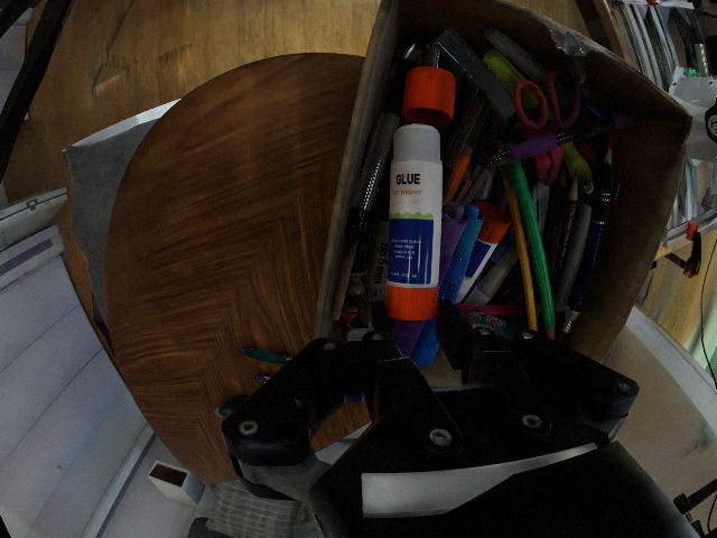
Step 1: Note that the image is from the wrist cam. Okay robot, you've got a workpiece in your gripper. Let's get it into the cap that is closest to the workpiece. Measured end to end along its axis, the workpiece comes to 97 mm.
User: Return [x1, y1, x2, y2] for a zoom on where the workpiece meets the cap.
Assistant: [300, 80, 540, 320]
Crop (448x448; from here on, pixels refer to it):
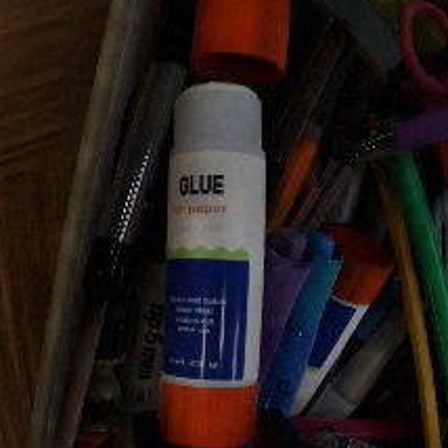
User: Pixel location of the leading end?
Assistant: [218, 94]
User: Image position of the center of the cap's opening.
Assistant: [237, 69]
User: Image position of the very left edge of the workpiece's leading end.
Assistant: [178, 94]
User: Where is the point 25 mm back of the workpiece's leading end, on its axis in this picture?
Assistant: [218, 178]
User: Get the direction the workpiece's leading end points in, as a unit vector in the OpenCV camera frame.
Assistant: [0.02, -1.00, -0.08]
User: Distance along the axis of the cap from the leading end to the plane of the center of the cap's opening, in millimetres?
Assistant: 10 mm
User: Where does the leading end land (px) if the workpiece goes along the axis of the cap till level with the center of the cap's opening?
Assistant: [220, 64]
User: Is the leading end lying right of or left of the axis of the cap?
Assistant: Left
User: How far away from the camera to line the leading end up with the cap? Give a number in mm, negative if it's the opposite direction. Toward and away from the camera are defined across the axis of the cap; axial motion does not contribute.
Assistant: 3
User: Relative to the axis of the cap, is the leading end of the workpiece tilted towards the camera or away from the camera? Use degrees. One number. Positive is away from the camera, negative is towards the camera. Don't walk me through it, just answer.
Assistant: 2
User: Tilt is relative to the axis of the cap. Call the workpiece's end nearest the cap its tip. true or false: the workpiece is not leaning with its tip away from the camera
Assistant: false
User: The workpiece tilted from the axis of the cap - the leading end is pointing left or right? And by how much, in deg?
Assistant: 6° left
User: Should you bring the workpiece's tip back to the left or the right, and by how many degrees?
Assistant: The right, 6°
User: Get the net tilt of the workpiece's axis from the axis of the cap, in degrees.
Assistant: 7
